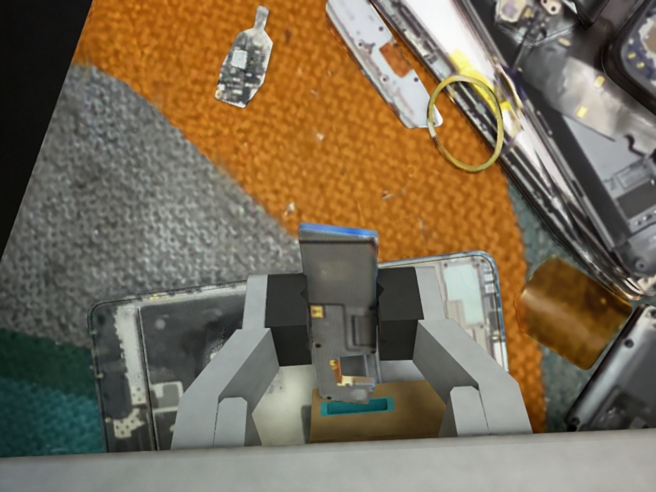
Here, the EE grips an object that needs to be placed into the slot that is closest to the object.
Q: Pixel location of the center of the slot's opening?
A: (357, 406)

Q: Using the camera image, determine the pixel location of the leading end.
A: (346, 399)

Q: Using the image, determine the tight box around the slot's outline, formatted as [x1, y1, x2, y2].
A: [326, 398, 387, 414]

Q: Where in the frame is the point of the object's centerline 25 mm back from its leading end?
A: (344, 346)

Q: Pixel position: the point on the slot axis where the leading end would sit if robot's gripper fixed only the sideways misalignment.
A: (355, 399)

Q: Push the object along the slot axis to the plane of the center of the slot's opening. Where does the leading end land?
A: (347, 407)

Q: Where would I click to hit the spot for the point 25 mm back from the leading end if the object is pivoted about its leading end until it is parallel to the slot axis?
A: (335, 341)

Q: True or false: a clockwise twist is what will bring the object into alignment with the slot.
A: False

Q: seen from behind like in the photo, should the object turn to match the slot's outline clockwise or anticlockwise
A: anticlockwise

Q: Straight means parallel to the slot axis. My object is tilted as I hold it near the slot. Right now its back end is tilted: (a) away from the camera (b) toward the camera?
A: b

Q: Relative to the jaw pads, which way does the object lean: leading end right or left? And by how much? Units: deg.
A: 0.7° left

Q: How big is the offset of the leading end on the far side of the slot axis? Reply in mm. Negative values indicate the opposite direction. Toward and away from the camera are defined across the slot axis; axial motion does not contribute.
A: 0

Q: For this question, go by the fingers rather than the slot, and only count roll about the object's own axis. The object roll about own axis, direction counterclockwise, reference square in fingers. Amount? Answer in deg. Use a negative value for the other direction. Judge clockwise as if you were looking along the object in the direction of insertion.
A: -6.6

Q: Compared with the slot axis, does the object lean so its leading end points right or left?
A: Left

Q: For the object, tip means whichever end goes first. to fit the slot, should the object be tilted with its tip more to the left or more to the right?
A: right
